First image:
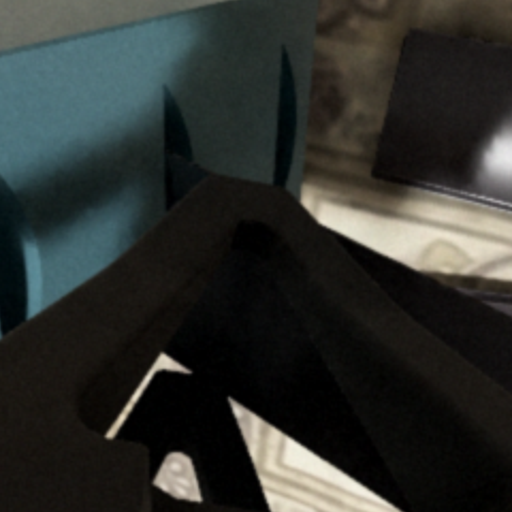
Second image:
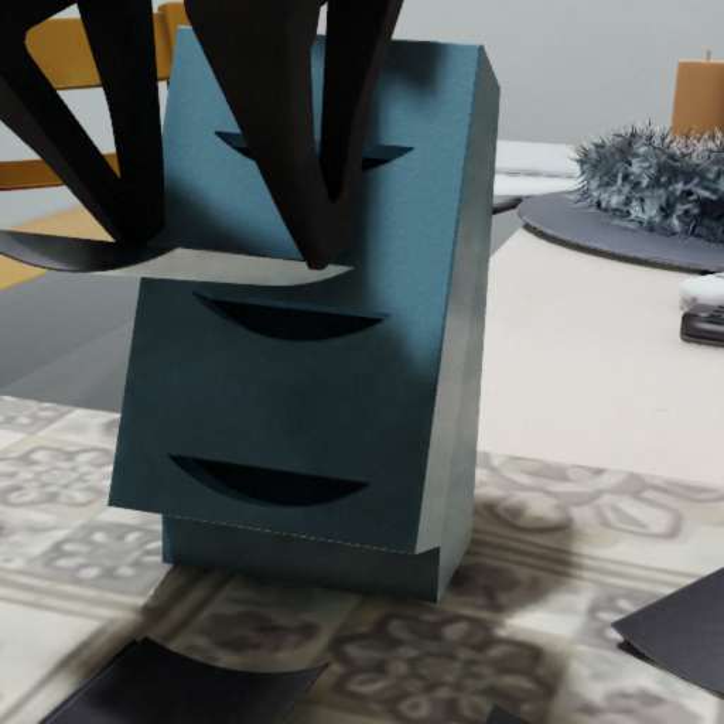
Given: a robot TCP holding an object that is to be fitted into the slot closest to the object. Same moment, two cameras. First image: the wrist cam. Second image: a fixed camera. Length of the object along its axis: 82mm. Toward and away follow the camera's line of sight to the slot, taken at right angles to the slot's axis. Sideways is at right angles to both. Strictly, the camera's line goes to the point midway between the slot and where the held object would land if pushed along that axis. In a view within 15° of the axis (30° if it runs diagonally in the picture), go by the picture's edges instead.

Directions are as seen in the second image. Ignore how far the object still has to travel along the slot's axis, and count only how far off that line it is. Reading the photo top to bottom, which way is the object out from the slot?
Toward the top

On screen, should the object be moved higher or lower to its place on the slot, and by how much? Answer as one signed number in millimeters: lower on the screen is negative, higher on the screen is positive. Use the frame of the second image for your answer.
-8.7 mm

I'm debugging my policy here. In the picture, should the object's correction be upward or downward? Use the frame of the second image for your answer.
Downward

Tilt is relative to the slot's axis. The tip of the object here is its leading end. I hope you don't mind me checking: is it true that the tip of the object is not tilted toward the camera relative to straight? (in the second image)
No

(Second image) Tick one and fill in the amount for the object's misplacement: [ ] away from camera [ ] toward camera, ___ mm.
Away from camera, 9.8 mm

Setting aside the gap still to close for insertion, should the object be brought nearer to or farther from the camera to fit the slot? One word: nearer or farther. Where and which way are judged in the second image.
nearer

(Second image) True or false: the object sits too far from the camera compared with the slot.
True

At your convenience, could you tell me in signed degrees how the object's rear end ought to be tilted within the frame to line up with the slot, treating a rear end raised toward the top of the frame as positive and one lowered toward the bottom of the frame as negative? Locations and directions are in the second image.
+10°
